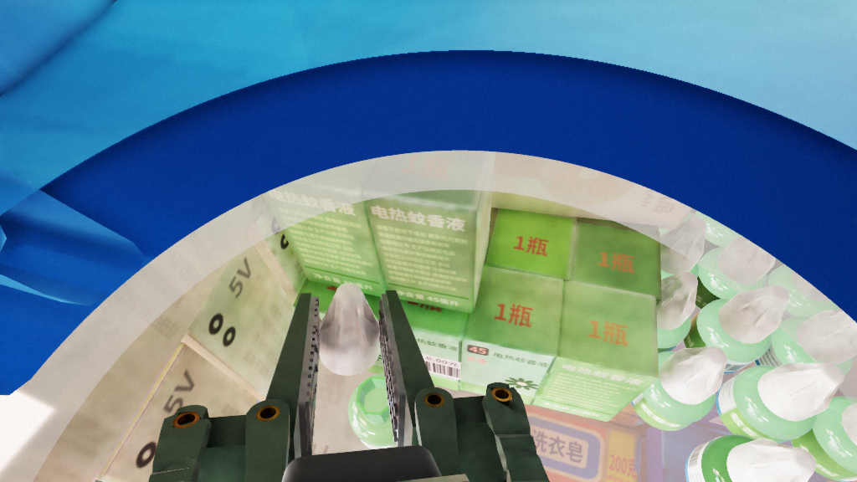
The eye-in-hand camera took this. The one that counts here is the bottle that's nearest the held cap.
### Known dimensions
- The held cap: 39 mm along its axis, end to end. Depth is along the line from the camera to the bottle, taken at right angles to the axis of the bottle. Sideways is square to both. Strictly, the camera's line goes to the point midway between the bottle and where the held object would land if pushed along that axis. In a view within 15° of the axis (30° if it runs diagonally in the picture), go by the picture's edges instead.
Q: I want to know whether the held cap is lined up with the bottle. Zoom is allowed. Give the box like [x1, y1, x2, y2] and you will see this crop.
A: [260, 270, 440, 450]
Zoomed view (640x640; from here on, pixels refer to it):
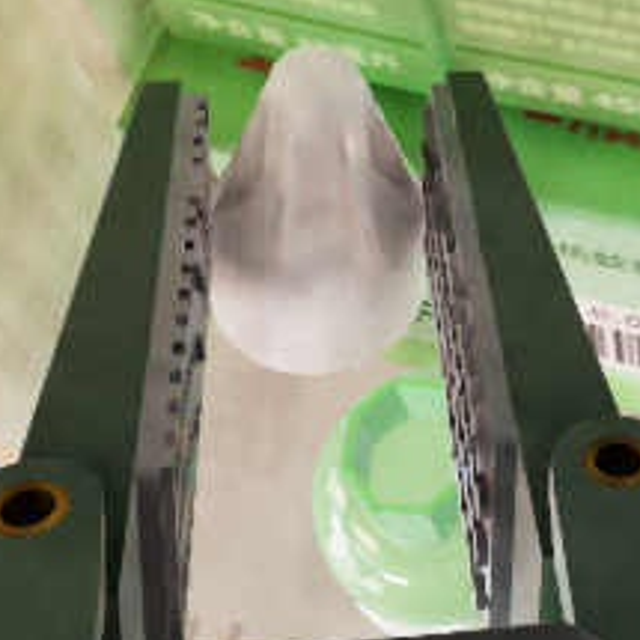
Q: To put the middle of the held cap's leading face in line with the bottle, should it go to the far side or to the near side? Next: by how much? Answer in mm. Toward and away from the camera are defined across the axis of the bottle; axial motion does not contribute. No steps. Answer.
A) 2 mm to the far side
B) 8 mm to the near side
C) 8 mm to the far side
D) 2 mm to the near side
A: B
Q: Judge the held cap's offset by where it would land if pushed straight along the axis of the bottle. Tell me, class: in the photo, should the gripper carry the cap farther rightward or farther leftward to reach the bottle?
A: It should carry it farther rightward.
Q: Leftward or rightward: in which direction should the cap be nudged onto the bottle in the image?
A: Rightward
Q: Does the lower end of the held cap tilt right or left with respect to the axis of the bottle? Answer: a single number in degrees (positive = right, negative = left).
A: -15
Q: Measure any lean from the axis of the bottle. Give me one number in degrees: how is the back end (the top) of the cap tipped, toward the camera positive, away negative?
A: -9°
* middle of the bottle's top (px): x=411, y=445
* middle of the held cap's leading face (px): x=318, y=284
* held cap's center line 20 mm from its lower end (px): x=316, y=182
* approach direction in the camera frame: [0.05, 0.56, 0.82]
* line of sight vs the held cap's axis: 36°
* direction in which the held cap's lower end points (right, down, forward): [-0.10, 0.76, 0.64]
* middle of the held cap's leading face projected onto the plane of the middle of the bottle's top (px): x=380, y=403
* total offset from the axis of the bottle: 8 mm
